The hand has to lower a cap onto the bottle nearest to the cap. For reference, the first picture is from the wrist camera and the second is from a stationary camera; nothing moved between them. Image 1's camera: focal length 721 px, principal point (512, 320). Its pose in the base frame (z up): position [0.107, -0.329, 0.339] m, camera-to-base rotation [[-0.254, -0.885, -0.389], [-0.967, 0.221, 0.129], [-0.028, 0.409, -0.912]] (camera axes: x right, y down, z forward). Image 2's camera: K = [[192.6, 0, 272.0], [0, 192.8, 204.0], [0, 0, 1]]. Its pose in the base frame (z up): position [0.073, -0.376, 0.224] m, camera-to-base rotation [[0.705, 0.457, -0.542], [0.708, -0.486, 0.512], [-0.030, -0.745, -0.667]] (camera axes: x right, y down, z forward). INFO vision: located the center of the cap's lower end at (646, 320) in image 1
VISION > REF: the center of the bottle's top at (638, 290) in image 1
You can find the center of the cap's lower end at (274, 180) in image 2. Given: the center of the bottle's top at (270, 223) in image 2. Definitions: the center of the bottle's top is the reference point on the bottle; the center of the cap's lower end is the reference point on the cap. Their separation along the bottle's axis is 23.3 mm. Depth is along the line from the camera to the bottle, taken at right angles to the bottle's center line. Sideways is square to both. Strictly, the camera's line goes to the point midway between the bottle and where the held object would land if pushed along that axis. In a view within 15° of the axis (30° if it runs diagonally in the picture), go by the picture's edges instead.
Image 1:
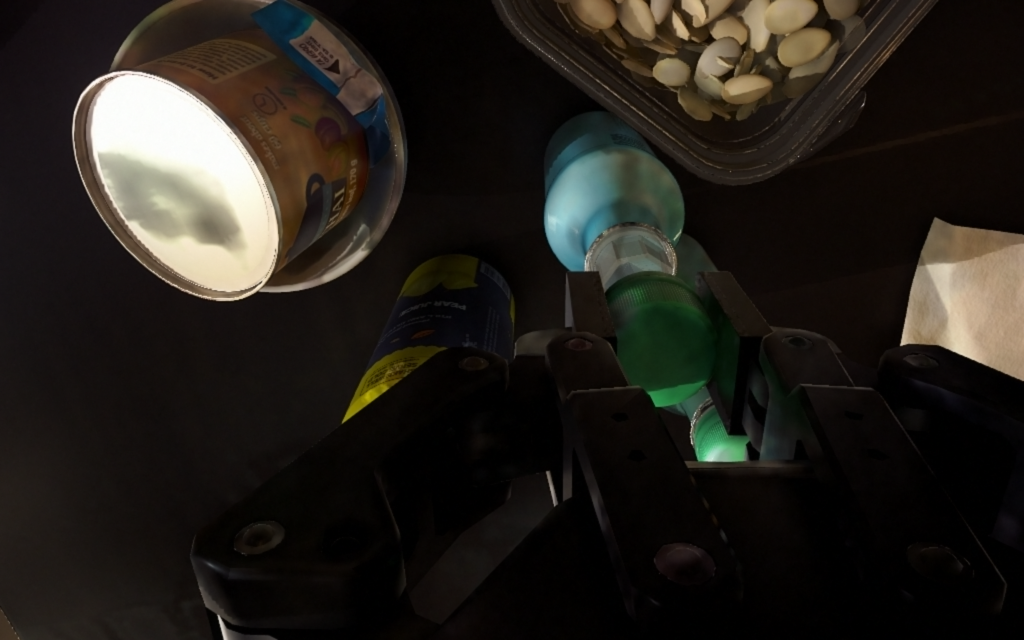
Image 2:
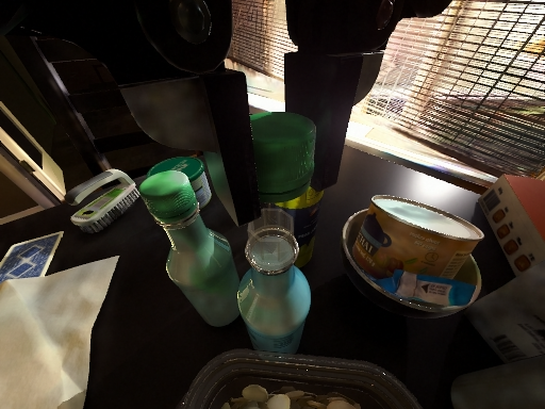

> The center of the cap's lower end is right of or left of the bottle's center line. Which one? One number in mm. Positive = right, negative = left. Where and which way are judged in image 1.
-0.5
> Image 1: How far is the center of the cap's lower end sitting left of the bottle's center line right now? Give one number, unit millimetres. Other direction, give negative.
0.5
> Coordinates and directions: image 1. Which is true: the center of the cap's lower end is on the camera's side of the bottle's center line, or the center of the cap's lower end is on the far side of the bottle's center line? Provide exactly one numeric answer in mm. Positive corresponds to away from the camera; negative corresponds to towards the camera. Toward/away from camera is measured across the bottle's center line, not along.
-2.2
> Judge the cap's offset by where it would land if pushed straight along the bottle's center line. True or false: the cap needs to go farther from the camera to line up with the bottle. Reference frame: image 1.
True
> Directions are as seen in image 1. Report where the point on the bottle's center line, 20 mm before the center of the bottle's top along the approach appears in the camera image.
(649, 321)
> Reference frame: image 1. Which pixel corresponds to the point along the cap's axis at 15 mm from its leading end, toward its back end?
(657, 349)
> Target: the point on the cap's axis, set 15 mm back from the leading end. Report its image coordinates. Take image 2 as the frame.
(272, 138)
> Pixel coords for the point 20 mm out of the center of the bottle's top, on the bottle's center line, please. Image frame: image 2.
(268, 186)
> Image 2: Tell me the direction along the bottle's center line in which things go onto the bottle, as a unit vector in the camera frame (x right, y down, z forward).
[0.03, 0.74, 0.67]
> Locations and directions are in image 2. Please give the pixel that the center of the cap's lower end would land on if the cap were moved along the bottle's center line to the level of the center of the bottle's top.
(275, 225)
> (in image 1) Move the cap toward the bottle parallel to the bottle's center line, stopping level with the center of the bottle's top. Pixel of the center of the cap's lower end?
(634, 283)
